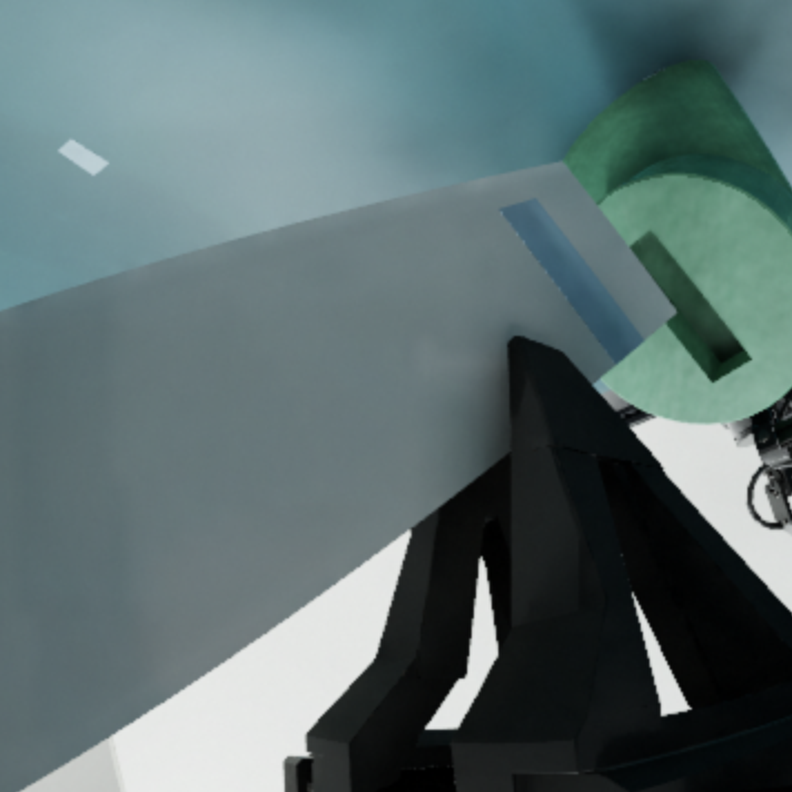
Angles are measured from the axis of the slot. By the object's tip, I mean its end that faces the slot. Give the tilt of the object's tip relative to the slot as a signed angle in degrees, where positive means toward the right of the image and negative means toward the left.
+5°
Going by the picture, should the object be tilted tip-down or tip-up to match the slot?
tip-up
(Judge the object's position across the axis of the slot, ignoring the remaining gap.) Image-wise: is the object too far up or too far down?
Too far up
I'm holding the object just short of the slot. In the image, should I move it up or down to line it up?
down
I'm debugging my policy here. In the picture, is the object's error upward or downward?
Upward
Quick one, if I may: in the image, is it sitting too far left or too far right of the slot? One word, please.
left
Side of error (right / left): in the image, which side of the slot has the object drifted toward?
Left
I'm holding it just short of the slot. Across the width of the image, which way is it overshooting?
To the left.
